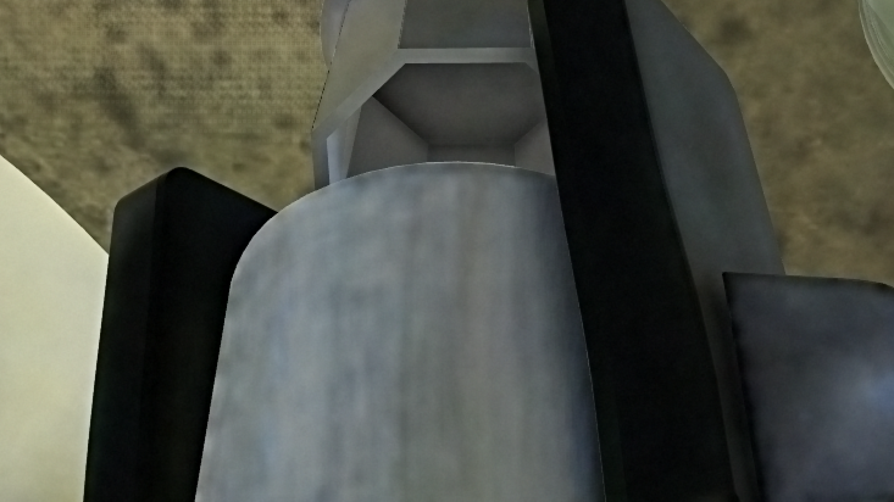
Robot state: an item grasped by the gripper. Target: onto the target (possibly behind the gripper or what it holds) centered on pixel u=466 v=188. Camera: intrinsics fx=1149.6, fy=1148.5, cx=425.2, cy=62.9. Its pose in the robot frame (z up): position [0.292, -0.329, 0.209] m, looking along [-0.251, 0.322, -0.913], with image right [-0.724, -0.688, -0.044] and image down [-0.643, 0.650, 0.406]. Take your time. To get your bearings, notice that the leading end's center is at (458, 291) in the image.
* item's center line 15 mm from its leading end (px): (452, 472)
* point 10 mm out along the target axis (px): (465, 249)
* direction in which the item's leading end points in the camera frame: [0.05, -0.70, 0.71]
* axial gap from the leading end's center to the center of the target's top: 15.8 mm
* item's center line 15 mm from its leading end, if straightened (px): (454, 422)
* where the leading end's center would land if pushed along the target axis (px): (461, 189)
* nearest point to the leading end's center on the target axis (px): (464, 289)
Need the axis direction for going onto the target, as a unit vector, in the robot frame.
[0.00, 0.00, -1.00]
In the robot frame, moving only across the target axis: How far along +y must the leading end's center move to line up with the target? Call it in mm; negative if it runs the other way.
-0.4
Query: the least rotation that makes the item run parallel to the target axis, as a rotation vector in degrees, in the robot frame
[15, 14, 0]
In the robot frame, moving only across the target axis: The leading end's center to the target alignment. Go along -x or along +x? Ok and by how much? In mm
-x, 0.2 mm
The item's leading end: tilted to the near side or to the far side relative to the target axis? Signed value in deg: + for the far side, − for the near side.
-20.5
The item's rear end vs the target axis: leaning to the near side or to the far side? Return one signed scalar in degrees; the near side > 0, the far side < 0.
-20.5
